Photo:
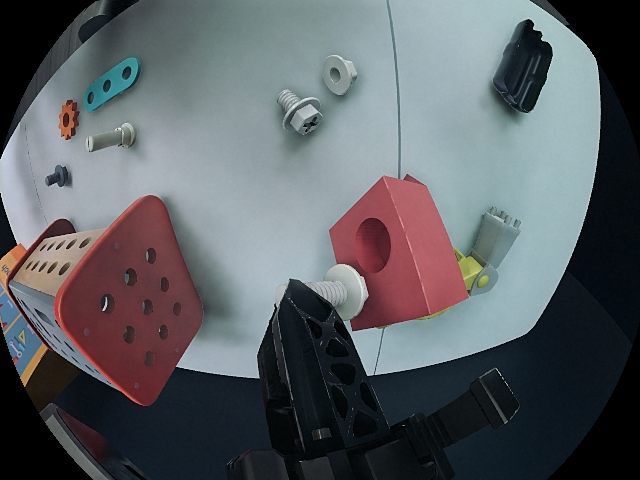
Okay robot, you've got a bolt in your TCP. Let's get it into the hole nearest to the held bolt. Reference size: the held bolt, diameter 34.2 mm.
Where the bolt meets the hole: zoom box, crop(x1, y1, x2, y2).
crop(230, 180, 450, 400)
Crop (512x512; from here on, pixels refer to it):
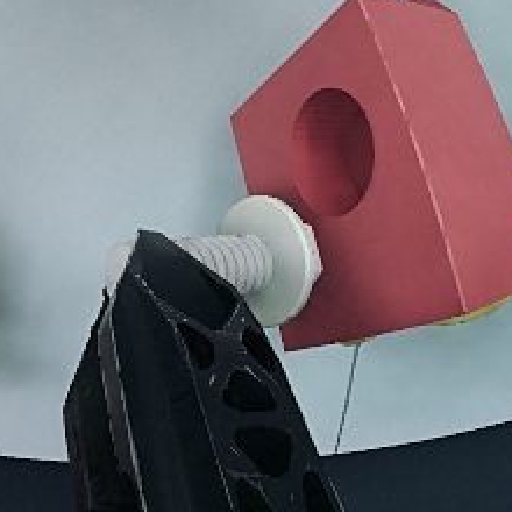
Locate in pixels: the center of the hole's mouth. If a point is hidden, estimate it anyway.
x=328, y=152
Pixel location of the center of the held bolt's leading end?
x=289, y=258
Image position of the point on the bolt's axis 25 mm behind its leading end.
x=222, y=266
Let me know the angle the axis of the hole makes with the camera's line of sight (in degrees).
49
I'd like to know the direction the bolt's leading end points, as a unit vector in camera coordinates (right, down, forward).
[0.75, 0.07, 0.65]
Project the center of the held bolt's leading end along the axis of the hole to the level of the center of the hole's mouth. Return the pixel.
x=321, y=253
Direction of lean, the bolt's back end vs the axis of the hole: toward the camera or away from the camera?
toward
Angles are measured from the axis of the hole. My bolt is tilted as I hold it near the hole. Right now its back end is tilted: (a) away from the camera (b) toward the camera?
b
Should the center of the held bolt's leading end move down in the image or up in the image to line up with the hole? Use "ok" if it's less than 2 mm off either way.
up
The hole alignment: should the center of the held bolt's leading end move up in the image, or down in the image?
up
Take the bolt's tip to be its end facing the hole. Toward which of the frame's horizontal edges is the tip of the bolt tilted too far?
Toward the bottom edge
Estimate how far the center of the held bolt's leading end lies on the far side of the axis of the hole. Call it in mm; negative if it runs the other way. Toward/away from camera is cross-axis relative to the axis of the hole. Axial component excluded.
7.1
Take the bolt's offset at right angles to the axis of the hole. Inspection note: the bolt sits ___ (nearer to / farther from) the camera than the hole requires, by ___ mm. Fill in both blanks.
Farther from, 7.1 mm
